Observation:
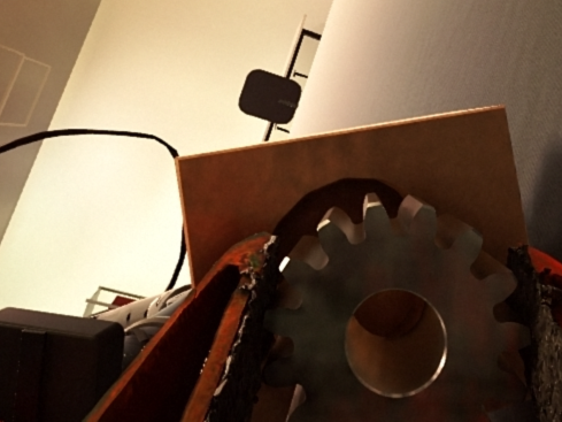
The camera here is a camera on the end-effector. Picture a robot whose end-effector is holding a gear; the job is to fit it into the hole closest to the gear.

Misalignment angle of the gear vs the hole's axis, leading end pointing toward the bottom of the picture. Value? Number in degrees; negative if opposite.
2
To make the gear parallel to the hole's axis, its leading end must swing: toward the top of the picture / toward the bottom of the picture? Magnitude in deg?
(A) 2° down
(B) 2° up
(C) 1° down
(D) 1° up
B
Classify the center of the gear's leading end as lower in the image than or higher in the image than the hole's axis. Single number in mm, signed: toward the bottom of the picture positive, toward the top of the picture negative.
2.3
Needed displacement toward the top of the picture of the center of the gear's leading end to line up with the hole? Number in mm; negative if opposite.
2.3
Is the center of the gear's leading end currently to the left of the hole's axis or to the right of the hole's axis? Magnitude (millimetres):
3.9 mm right
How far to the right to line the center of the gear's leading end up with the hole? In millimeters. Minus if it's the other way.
-3.9
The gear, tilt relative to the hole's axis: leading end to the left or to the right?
Right
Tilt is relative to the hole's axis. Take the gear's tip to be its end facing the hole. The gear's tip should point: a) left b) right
a
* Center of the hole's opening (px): x=359, y=276
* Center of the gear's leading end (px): x=387, y=297
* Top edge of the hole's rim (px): x=359, y=176
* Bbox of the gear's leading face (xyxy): [285, 192, 490, 407]
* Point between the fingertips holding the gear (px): x=392, y=285
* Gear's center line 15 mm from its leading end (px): x=391, y=320
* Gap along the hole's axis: 7.9 mm
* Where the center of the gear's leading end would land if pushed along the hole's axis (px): x=376, y=286
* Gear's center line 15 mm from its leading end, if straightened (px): x=412, y=323
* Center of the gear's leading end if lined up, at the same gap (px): x=368, y=286
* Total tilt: 14°
